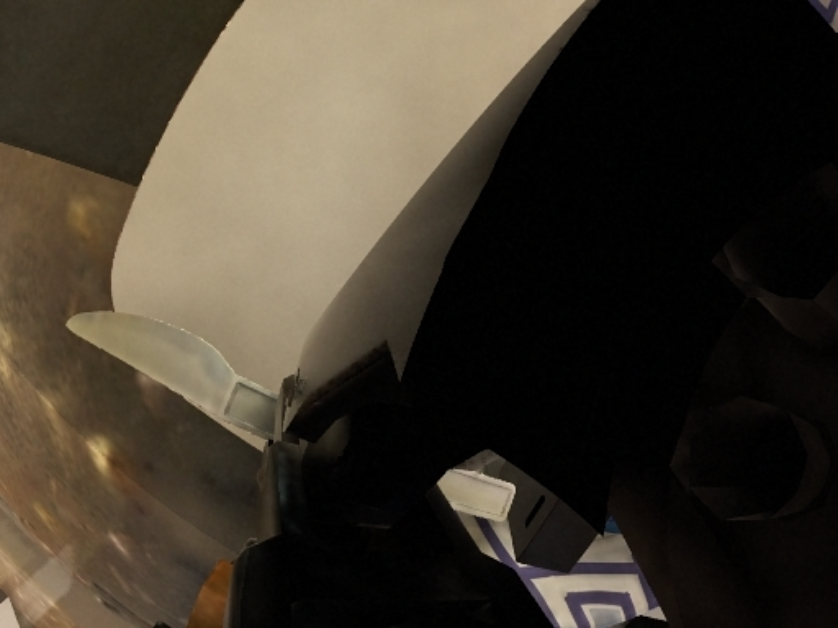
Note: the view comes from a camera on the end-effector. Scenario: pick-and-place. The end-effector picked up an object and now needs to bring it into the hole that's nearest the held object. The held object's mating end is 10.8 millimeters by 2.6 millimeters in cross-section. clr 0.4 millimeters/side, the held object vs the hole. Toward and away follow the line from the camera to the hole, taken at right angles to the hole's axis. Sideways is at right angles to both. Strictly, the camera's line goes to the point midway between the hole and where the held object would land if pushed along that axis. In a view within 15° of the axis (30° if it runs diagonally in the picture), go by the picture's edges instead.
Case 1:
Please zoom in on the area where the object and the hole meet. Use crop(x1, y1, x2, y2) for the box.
crop(400, 380, 590, 570)
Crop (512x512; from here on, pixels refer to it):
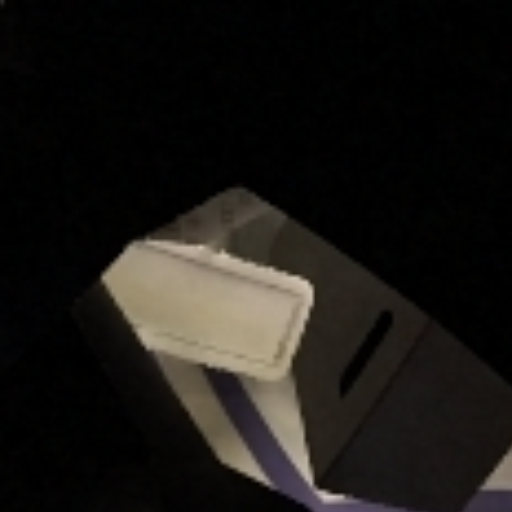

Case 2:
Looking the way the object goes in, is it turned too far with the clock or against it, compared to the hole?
Against it

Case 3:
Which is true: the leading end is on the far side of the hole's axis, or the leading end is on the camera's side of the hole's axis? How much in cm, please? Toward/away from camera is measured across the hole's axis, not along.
0.72 cm to the camera's side

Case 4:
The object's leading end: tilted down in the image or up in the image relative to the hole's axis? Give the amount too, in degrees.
0 deg

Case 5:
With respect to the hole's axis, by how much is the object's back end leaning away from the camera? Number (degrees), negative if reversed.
1

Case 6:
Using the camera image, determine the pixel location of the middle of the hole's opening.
(365, 352)

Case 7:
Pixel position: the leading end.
(297, 333)

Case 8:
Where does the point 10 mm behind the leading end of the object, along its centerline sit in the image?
(203, 305)

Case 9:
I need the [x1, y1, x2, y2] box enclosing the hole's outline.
[339, 308, 393, 398]

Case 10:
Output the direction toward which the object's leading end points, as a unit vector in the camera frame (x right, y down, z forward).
[0.93, 0.36, 0.00]

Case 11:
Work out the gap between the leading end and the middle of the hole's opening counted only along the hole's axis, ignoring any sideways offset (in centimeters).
1.09

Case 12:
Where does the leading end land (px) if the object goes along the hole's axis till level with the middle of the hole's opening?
(393, 360)

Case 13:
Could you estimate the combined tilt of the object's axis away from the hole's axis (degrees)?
1
